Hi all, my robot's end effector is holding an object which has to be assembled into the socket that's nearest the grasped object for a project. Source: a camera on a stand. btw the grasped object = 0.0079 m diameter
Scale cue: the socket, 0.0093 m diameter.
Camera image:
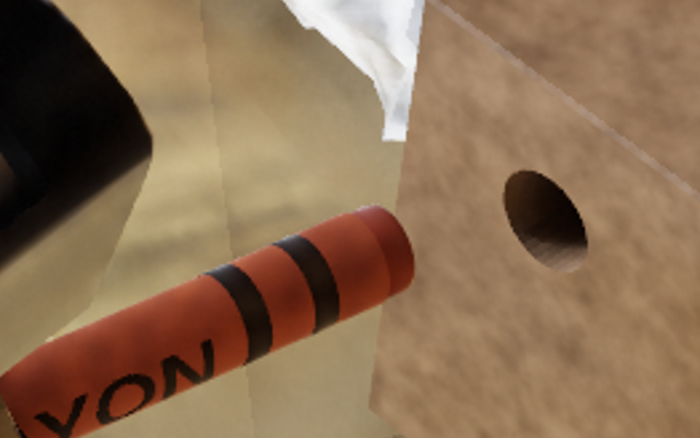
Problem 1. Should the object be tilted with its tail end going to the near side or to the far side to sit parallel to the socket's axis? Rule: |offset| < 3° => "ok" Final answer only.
near side
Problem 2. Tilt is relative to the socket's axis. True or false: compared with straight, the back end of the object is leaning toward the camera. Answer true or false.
false
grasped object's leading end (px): (391, 245)
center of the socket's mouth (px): (545, 221)
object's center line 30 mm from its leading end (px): (80, 382)
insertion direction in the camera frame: [0.67, -0.49, 0.55]
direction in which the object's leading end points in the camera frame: [0.79, -0.39, 0.47]
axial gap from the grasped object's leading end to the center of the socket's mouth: 14.9 mm
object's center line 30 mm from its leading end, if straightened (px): (125, 421)
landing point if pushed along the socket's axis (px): (518, 161)
